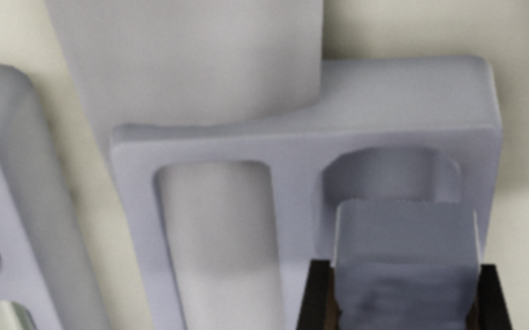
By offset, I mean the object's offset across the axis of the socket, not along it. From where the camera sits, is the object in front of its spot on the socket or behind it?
in front
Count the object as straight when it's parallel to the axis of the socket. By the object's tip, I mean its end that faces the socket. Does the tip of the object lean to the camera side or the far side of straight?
It leans to the camera side, by 5°.
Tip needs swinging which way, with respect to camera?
Away from the camera.
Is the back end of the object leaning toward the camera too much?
No
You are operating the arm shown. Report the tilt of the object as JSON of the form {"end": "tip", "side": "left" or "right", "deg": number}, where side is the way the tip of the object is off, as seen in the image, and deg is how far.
{"end": "tip", "side": "right", "deg": 8}
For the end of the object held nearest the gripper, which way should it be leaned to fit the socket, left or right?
right
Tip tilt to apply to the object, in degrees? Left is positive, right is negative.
+8°
